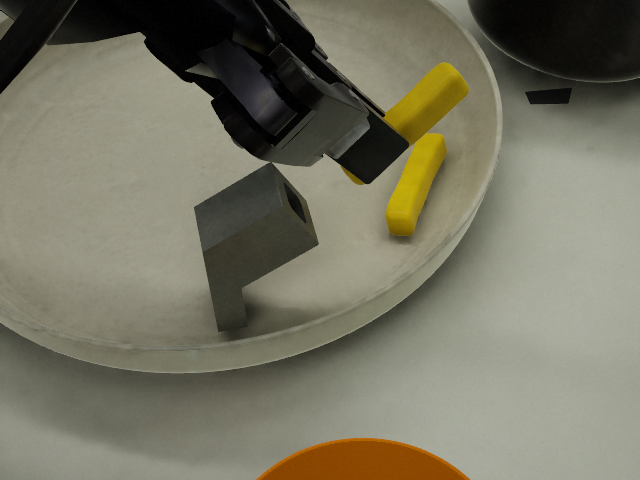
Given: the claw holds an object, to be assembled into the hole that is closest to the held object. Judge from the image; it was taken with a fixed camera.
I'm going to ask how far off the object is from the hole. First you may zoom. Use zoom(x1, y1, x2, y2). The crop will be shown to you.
zoom(190, 40, 470, 320)
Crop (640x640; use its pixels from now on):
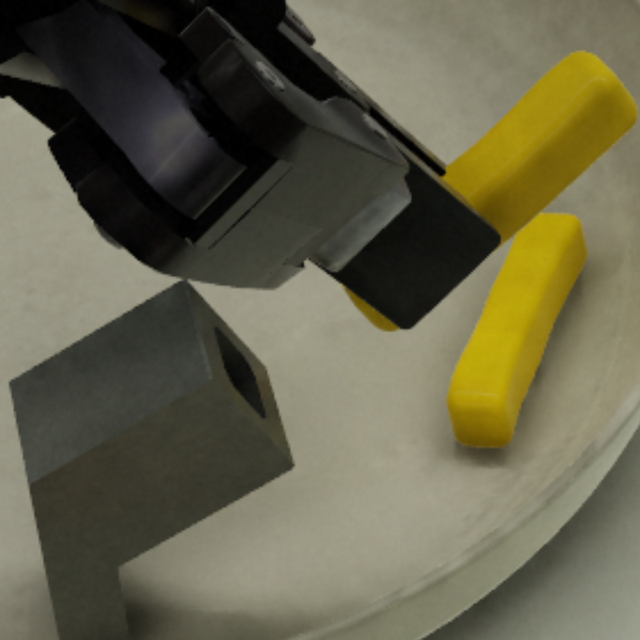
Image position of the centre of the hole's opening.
(240, 372)
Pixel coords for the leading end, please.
(355, 305)
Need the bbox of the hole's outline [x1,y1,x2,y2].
[214, 325, 265, 419]
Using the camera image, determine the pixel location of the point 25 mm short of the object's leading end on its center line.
(475, 201)
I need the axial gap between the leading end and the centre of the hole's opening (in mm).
21.9
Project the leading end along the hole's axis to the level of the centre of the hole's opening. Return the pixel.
(239, 373)
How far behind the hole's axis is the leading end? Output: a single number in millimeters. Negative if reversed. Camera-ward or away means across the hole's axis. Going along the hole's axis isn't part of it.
-0.6
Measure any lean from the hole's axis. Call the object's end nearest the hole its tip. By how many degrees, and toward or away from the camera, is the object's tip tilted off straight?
4 degrees, toward the camera.
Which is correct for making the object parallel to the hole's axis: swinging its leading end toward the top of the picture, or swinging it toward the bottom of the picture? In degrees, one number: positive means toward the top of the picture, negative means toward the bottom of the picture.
+11
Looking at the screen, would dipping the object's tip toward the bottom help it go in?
No
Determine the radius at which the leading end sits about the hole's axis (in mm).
0.6
